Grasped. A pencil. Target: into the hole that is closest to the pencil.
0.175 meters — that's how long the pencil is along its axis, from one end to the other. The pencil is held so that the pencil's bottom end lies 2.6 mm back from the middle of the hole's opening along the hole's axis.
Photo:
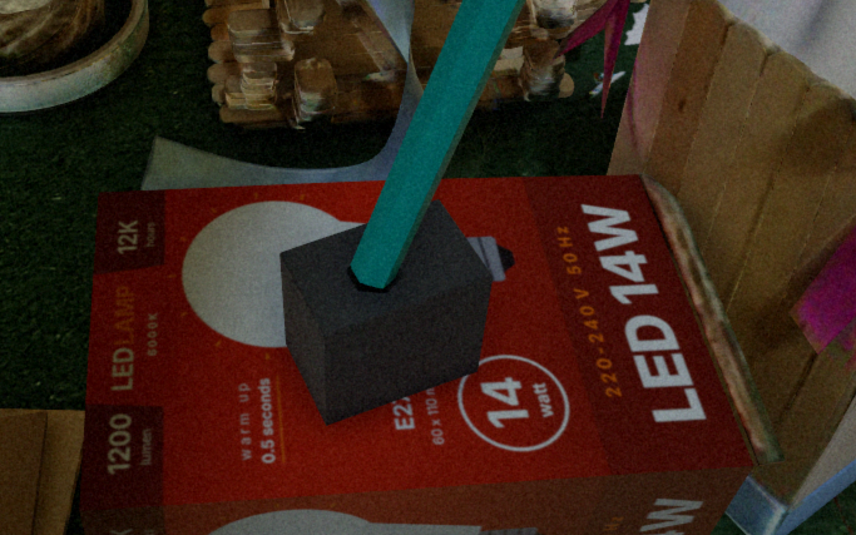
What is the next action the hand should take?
Swing the pencil's upper end 16° left and 5° closer to the camera, pivoting on its bottom. Move the pencil 2.3 mm farther from the camera. Then push it straight in.
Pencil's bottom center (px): [371, 273]
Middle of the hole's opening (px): [374, 272]
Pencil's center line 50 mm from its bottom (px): [481, 29]
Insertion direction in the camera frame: [0.03, 0.68, 0.73]
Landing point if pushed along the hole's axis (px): [371, 283]
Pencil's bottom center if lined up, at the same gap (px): [375, 262]
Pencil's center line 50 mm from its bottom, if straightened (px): [379, 33]
